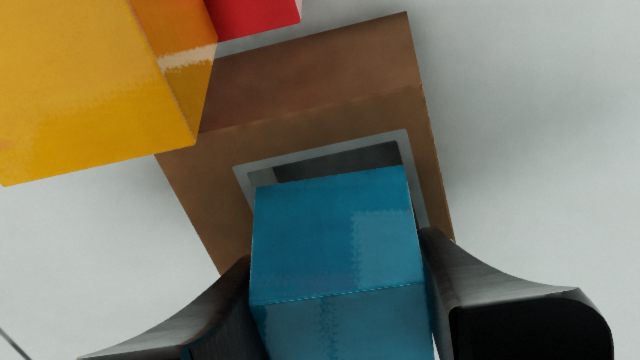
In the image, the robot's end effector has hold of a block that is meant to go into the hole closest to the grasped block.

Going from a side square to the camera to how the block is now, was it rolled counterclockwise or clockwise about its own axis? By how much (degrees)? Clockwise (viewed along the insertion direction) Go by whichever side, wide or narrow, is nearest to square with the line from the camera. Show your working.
Across its leading end, its midline runs from [271, 237] to [410, 216]
Square to the camera, that would run from [269, 232] to [411, 221]
So it's rolled about 6° counterclockwise
Answer: 6° counterclockwise
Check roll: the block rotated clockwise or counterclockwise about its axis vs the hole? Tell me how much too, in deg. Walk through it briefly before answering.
Across its leading end, its midline runs from [271, 237] to [410, 216]
Matched to the hole, that would run from [272, 241] to [409, 211]
So it's rolled about 5° clockwise
Answer: 5° clockwise
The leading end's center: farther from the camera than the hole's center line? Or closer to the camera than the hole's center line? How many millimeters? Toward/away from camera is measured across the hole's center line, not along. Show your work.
Leading end at [340, 226], hole at [339, 211]
Gap along the axis ≈ 2.5 mm
Pushed straight in, it lands at [340, 220]
Its miss has a component of 9.2 px farther from the camera
Scale that way ≈ 2.6 px/mm
Offset = 9.2 / 2.6 = 3.5 mm
Answer: 3.5 mm farther
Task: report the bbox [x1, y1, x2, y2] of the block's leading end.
[254, 163, 416, 281]
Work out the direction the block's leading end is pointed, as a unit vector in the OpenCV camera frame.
[-0.03, -0.66, 0.75]
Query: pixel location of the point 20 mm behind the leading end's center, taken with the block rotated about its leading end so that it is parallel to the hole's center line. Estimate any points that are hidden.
[342, 281]
